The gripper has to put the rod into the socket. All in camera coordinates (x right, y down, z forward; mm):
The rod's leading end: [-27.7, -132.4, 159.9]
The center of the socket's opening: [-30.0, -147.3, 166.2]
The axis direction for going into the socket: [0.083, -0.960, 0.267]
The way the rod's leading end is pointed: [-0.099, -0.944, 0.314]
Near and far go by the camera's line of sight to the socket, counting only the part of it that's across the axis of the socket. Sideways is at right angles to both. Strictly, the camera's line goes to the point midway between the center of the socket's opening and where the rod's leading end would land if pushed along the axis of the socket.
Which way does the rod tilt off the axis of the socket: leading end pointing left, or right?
Left

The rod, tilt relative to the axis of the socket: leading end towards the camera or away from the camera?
Away

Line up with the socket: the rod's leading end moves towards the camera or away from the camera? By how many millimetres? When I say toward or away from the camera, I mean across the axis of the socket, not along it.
3.2 mm away

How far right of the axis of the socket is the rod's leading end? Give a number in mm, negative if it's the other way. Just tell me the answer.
2.7
